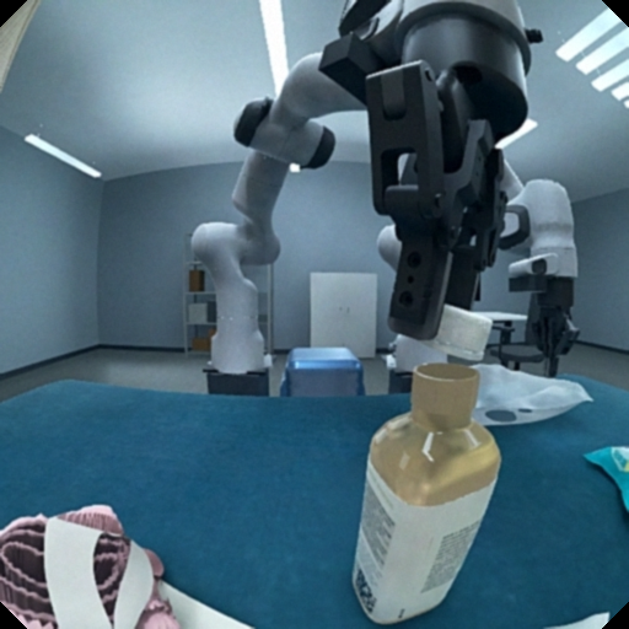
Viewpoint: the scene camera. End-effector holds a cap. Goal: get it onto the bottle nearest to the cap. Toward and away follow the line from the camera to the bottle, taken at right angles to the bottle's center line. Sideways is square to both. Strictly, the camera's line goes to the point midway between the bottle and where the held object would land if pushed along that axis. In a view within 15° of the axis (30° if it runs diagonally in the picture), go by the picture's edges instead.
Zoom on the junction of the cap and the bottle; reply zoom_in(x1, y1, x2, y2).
zoom_in(380, 270, 520, 410)
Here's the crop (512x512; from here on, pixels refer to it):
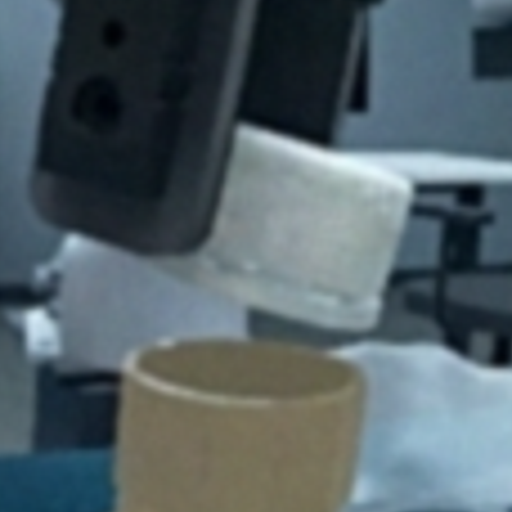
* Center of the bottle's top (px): (245, 367)
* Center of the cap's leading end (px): (240, 277)
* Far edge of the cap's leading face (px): (241, 257)
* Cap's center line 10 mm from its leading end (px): (264, 204)
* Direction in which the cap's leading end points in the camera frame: [-0.25, 0.95, 0.18]

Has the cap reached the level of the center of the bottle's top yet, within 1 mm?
No
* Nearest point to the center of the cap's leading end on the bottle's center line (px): (251, 285)
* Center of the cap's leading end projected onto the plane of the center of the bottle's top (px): (234, 356)
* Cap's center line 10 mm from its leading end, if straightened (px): (244, 200)

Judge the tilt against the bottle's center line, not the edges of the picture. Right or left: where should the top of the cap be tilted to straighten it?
left

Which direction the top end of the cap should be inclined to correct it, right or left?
It should be inclined to the left.

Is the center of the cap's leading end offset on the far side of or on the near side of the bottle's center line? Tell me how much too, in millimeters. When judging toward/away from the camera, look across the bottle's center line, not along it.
Unclear from this view: somewhere between 2.0 mm to the near side and 8.0 mm to the far side. I'd look again from closer, or from another side.
